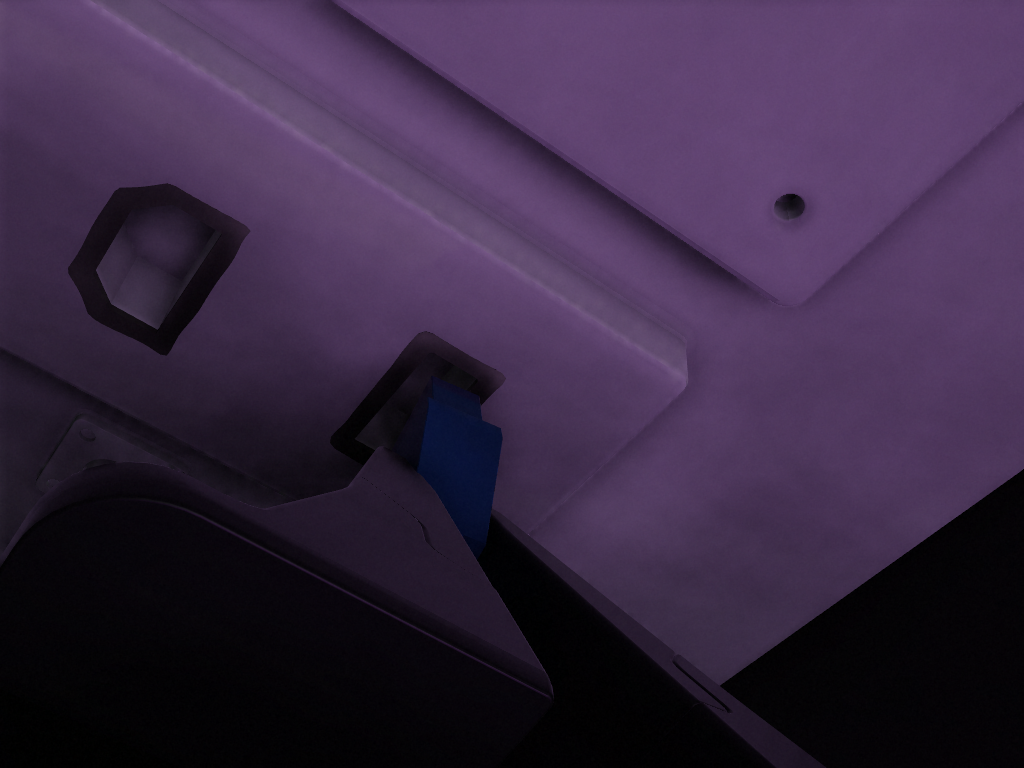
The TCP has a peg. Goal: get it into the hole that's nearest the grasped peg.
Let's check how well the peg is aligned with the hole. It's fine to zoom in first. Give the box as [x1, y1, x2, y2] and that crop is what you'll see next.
[330, 300, 590, 560]
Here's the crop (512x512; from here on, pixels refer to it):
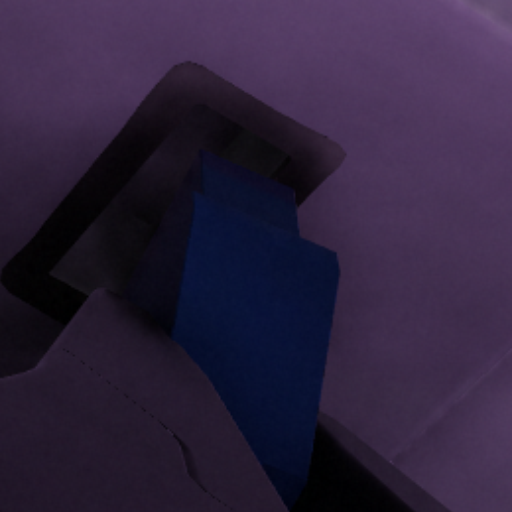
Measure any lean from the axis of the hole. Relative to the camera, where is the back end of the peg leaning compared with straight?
Toward the camera
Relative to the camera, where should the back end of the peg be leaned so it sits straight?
Away from the camera
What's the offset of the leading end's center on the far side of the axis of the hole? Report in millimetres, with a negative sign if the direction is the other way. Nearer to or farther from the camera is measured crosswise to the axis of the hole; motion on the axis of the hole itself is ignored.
0.4
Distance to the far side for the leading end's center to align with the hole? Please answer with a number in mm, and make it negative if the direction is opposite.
-0.4
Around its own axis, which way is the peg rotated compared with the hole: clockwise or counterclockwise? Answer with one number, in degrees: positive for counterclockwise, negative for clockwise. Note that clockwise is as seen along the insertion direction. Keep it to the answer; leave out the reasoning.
7.9
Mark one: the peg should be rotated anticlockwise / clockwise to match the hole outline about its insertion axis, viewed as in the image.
clockwise
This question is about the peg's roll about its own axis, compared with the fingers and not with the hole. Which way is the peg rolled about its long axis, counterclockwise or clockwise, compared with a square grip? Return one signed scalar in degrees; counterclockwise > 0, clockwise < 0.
8.4
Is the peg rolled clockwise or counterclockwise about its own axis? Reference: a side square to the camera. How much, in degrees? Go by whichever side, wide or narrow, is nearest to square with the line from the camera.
28.2 deg clockwise
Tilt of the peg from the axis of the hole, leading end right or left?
left
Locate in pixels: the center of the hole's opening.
(164, 220)
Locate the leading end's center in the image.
(183, 286)
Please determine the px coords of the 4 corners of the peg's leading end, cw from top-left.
(200, 148), (295, 188), (167, 417), (74, 381)
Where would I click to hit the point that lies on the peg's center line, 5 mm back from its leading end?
(185, 325)
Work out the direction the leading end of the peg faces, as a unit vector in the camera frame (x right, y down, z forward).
[-0.09, -0.44, 0.89]
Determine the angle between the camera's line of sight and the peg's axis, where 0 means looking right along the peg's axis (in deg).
29.0
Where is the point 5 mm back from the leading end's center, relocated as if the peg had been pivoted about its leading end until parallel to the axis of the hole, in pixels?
(173, 340)
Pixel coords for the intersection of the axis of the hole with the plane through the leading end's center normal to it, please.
(153, 276)
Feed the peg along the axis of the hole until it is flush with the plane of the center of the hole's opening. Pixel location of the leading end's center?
(193, 230)
